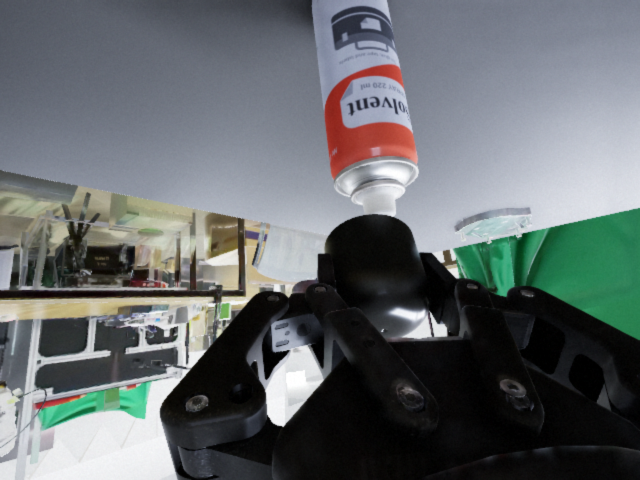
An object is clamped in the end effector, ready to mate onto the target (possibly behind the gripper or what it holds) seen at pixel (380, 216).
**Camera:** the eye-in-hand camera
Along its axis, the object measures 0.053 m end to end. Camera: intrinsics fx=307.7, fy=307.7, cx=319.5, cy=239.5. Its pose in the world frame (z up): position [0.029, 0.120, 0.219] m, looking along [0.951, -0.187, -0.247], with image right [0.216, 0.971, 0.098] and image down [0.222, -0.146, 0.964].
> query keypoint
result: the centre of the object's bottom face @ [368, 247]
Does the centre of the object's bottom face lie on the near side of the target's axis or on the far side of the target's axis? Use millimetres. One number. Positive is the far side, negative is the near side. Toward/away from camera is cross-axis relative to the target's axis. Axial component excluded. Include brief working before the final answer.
Leading end at [368, 247], target at [380, 216]
Gap along the axis ≈ 16.6 mm
Pushed straight on, it lands at [364, 220]
Its miss has a component of 1.5 px to the far side
Scale that way ≈ 0.49 px/mm
Offset = 1.5 / 0.49 = 3.1 mm
Answer: 3.1

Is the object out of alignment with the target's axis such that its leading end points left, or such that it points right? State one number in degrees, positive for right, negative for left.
-3

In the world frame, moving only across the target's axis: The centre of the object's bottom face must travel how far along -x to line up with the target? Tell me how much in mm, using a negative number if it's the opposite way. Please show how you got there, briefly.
Move right ≈ 9.7 mm, along [0.01, 1.00, 0.00]
Move to the far side ≈ -3.0 mm, along [1.00, -0.01, 0.00]
x: 9.7 × 0.01 + -3.0 × 1.0 = -2.9 mm
Answer: 2.9

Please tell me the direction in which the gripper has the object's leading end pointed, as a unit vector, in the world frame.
[0.50, -0.05, -0.86]

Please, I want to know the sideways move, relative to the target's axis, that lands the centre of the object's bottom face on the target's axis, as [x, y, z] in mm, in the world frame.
[-2.9, 9.7, 0.0]

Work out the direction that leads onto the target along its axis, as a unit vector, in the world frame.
[0.00, 0.00, -1.00]

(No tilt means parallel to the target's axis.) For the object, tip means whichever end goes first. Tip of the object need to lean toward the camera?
Yes

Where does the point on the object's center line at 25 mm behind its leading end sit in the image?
[375, 281]

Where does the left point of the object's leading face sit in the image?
[325, 255]

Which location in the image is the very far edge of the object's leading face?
[374, 273]

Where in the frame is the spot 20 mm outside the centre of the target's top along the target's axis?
[386, 249]

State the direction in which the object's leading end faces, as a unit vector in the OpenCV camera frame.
[-0.03, -0.71, 0.70]

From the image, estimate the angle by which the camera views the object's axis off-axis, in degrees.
48
